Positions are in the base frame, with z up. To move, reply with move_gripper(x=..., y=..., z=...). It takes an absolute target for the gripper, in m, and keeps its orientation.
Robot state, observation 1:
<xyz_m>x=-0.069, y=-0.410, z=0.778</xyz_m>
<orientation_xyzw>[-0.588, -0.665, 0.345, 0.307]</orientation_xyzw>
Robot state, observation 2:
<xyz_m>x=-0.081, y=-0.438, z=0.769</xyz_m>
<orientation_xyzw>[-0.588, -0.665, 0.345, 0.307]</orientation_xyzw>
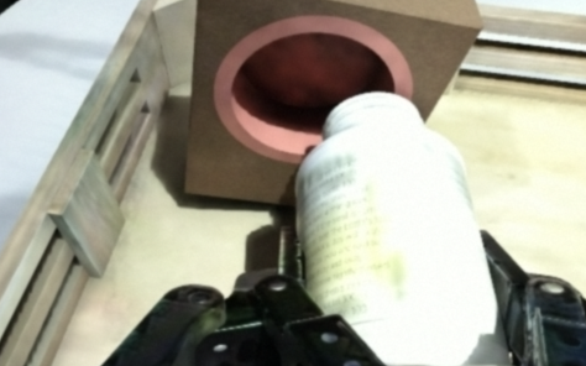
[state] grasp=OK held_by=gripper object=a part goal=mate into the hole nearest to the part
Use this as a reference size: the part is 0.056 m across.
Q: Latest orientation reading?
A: [-0.588, -0.665, 0.345, 0.307]
